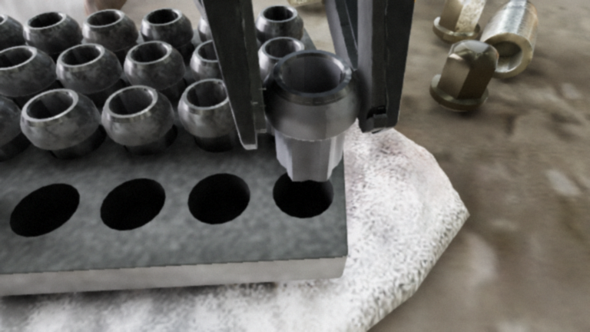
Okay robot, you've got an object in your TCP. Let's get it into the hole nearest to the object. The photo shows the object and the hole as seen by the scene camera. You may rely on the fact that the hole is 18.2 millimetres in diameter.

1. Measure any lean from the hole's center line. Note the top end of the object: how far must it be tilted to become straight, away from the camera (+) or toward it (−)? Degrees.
2°
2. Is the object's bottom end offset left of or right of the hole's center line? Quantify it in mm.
1.5 mm right
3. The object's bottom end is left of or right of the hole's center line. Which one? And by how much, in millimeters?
1.5 mm right
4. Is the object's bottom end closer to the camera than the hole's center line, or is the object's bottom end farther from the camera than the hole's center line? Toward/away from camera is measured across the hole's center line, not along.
Farther
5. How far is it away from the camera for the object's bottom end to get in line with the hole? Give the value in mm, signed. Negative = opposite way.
-0.9
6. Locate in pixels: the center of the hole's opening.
(303,192)
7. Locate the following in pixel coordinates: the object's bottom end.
(309,159)
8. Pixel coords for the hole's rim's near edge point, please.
(302,218)
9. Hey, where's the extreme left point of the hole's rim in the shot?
(272,191)
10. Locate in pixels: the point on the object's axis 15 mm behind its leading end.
(310,119)
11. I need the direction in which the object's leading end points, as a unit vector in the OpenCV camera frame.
[0.01, 0.62, 0.79]
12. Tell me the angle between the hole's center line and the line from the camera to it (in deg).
35
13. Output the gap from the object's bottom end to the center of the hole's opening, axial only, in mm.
14.1
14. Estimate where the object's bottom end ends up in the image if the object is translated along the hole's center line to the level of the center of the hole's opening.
(308,189)
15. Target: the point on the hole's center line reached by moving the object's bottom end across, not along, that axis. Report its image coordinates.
(303,161)
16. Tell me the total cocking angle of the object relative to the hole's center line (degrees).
2
